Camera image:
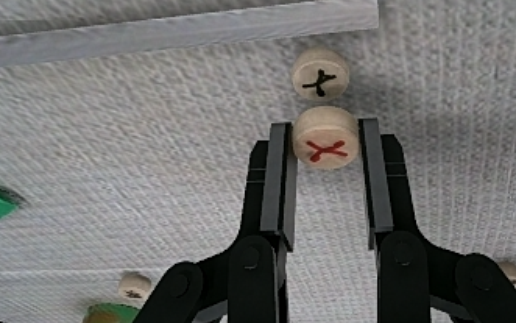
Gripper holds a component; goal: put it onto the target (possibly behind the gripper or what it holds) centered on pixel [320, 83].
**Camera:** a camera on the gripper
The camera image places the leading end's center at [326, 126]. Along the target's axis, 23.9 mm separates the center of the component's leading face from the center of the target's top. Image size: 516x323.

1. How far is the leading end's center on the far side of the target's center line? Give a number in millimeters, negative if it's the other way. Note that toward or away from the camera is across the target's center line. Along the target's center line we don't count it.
0
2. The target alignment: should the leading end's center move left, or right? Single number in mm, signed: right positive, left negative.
-2
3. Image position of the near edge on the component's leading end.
[326, 103]
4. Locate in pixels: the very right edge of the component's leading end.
[357, 126]
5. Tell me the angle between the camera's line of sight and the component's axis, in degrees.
48 degrees
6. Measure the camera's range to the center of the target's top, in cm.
16.0 cm
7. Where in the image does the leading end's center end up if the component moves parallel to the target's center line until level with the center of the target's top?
[325, 83]
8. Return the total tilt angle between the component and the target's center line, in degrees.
1 degree
